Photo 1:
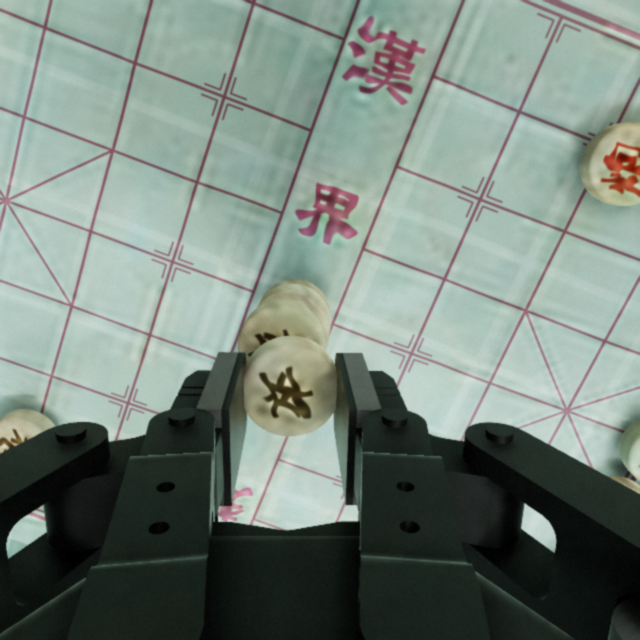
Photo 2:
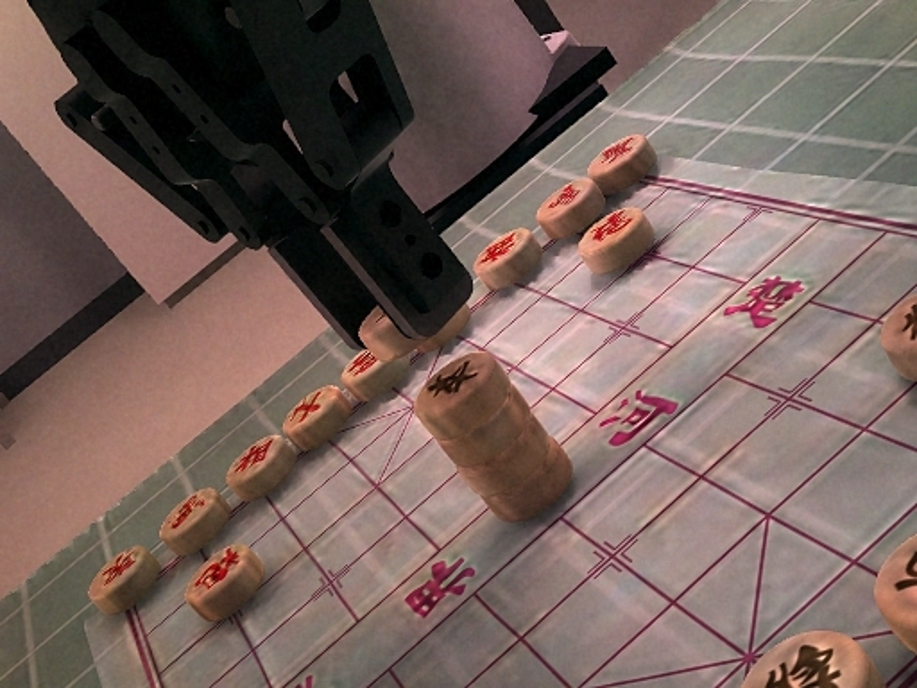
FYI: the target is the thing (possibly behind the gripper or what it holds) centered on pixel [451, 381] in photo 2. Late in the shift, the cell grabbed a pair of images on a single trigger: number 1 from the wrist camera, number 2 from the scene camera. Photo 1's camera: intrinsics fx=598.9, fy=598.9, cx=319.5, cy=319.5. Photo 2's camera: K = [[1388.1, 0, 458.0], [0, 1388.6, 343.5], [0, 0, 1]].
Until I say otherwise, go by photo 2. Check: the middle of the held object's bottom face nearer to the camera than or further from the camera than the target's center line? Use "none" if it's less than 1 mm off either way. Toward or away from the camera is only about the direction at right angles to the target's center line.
further
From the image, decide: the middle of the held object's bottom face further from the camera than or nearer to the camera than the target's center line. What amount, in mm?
5.5 mm further
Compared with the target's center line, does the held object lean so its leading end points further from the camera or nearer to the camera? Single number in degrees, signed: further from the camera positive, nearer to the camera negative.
-5
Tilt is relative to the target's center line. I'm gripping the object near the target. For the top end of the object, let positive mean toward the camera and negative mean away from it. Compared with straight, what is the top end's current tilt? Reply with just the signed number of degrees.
-5
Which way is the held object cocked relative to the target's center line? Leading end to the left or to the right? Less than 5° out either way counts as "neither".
neither
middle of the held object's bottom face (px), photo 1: (290, 378)
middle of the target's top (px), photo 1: (279, 348)
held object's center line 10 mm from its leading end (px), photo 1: (290, 394)
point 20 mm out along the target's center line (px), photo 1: (270, 374)
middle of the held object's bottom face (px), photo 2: (418, 332)
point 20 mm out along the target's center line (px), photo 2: (406, 323)
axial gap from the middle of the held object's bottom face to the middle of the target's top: 13.9 mm
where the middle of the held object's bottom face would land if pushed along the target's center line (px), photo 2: (449, 372)
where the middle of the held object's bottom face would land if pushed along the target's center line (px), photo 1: (295, 360)
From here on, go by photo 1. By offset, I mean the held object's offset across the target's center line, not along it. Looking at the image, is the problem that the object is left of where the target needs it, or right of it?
It's right of it.
